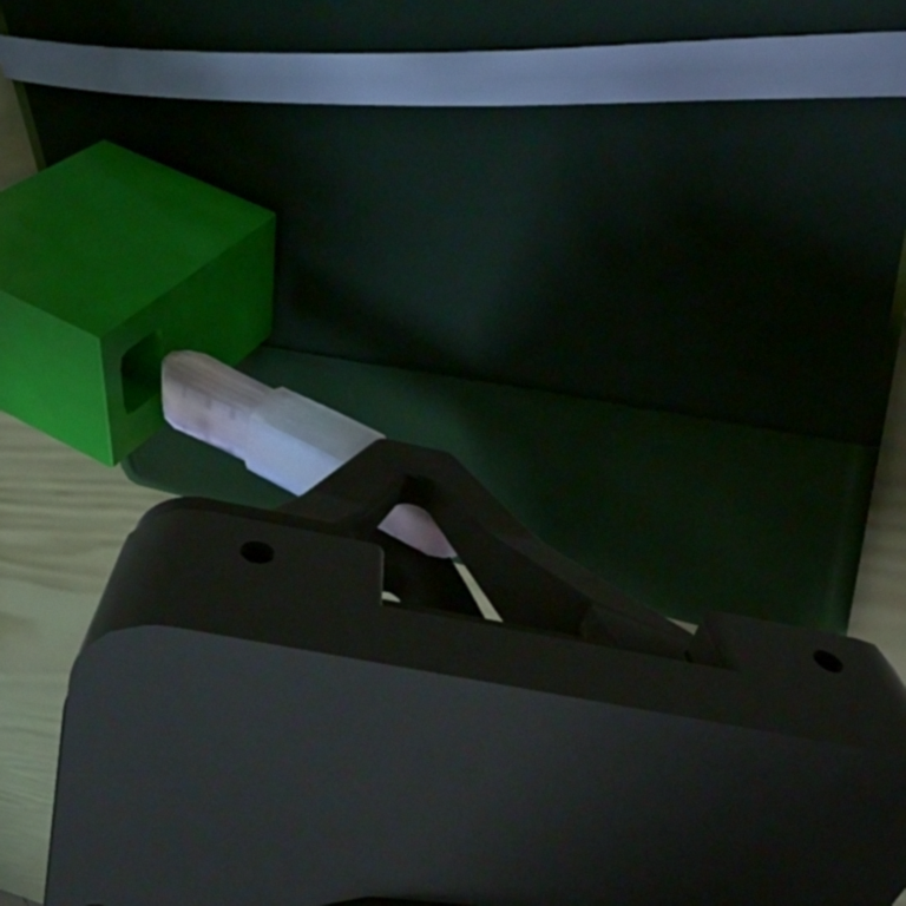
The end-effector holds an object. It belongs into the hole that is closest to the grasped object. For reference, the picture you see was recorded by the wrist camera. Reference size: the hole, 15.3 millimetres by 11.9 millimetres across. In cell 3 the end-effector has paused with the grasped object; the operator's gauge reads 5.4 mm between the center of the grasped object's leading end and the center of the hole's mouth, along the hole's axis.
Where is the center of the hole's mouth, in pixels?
(143, 371)
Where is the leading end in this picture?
(168, 380)
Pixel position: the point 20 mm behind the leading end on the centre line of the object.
(258, 424)
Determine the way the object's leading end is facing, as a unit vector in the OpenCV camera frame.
[-0.89, -0.42, 0.19]
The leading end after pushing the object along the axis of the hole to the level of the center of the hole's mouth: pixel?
(145, 369)
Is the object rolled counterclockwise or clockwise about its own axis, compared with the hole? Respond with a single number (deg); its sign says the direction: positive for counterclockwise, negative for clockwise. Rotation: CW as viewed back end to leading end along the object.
-1
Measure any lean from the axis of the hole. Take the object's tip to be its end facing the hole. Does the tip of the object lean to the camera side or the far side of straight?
It leans to the camera side, by 2°.
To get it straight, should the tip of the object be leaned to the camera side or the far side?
Lean it 2° to the far side.
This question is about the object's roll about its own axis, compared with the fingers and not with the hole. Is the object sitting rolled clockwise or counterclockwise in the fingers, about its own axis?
Counterclockwise
